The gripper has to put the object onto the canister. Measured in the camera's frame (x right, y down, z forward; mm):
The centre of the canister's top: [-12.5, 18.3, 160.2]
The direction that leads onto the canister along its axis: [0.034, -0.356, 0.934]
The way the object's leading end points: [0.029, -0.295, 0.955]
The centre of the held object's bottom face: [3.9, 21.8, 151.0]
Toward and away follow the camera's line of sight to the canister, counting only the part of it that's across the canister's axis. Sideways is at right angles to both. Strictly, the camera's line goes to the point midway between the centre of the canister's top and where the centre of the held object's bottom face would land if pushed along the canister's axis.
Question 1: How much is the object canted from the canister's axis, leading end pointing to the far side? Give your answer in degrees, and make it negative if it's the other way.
3.7
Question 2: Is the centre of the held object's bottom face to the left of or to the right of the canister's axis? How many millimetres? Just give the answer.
Right, 16.6 mm
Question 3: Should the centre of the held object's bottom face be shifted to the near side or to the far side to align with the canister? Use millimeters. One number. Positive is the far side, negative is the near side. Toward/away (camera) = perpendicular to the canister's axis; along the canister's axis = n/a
2.0
